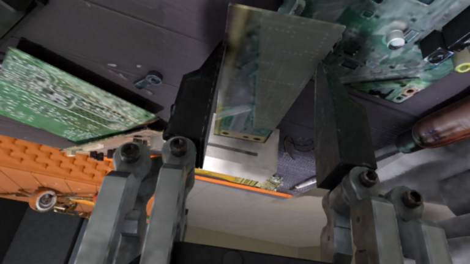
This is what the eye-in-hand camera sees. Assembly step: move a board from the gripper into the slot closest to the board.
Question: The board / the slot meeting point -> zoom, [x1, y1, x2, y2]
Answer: [170, 0, 380, 210]
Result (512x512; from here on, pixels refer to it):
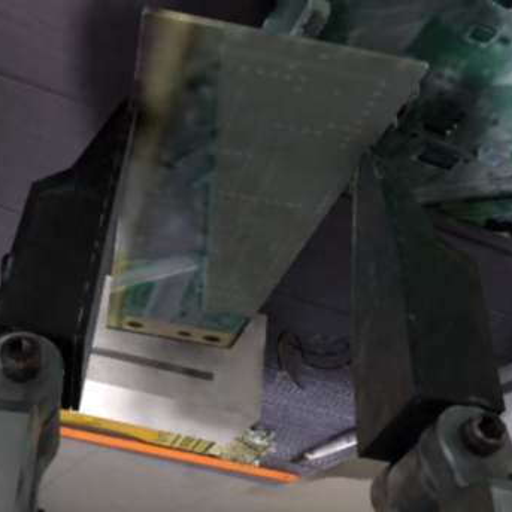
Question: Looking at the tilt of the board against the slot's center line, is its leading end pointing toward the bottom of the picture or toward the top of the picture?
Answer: up
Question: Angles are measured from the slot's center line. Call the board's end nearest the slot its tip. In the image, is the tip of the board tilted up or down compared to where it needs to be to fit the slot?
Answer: up
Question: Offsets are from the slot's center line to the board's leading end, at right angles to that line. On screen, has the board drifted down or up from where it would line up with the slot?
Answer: Up
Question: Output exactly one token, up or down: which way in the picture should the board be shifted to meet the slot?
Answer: down
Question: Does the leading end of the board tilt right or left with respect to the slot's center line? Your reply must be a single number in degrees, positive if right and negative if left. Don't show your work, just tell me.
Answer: +9
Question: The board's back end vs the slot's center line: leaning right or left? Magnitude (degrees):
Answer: 9° left
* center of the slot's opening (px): [153, 363]
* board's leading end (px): [168, 337]
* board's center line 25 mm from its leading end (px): [178, 313]
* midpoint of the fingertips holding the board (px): [250, 128]
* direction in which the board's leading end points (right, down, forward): [-0.11, 0.33, 0.94]
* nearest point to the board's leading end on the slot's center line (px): [163, 348]
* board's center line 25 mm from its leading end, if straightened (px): [189, 307]
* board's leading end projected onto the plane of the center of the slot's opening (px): [158, 353]
